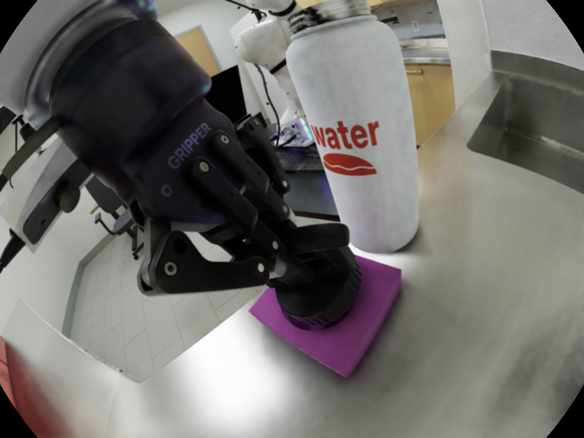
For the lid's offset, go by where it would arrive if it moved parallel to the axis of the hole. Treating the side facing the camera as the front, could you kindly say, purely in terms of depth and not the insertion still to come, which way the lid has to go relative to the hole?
Toward the back
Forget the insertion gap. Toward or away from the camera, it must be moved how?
Away from the camera
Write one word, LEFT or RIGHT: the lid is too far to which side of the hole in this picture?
RIGHT
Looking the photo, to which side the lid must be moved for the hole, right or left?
Left
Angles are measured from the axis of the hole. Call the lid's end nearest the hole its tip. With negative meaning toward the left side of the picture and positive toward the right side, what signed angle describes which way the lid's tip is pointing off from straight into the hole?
+15°
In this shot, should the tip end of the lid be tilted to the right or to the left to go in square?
It should be tilted to the left.
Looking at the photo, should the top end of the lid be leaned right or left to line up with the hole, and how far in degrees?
Right, 15°
